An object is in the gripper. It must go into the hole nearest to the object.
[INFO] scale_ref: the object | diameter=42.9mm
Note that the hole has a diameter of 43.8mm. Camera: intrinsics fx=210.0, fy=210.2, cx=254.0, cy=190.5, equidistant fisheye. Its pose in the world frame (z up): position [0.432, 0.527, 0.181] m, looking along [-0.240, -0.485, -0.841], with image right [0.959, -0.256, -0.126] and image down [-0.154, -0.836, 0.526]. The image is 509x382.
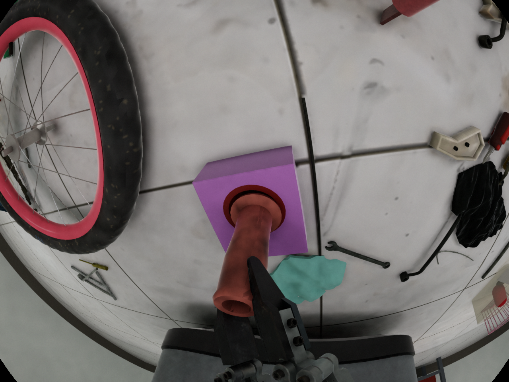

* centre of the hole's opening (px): (253, 212)
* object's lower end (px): (256, 213)
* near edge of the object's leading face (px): (260, 193)
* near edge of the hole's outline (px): (258, 190)
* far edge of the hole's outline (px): (250, 230)
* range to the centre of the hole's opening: 17.9 cm
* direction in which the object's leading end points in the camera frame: [0.13, -0.52, 0.84]
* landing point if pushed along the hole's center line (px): (256, 212)

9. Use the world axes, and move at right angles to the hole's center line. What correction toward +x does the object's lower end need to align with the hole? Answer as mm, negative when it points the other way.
-2.0

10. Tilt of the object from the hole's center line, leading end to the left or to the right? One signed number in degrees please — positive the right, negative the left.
0

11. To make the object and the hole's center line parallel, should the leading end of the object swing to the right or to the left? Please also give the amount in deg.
0°

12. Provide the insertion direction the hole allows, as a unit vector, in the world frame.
[0.00, 0.00, -1.00]

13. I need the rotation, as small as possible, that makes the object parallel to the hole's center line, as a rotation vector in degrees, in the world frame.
[0, 0, 0]

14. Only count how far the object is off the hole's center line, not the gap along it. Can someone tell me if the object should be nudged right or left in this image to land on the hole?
It should be nudged left.

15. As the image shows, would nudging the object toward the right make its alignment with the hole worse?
Yes
